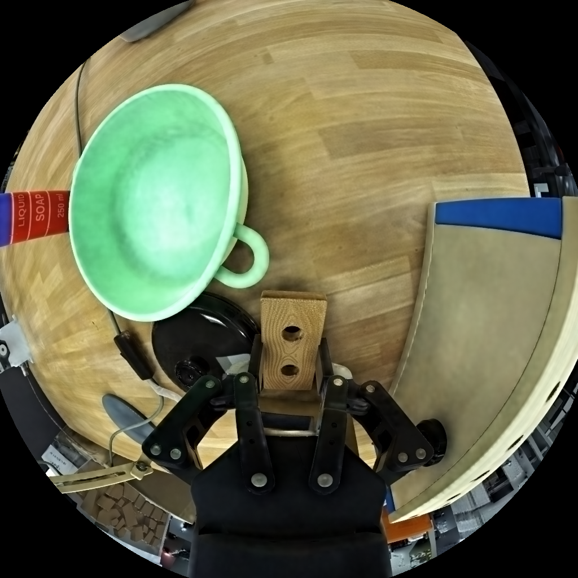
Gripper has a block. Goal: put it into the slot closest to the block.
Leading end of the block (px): (287, 385)
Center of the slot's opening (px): (285, 421)
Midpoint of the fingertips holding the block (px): (290, 344)
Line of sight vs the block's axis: 37 degrees
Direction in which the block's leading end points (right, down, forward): [-0.05, 0.89, 0.45]
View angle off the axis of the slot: 37 degrees
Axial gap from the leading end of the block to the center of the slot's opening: 0.0304 m
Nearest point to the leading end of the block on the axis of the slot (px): (286, 400)
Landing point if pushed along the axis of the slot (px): (286, 407)
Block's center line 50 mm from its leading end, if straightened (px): (290, 336)

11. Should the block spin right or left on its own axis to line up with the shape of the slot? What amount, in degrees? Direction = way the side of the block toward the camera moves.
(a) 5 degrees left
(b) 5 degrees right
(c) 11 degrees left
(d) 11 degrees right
a

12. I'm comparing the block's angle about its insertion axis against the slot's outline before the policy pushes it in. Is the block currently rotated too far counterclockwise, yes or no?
Yes.

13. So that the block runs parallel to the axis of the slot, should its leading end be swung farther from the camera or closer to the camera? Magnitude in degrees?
Closer, 10 degrees

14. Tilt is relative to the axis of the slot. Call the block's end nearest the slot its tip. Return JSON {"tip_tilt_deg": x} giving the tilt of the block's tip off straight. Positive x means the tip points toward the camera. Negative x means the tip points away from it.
{"tip_tilt_deg": -10}

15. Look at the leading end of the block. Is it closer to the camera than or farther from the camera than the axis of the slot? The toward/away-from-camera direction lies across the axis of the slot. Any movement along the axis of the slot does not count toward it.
Farther
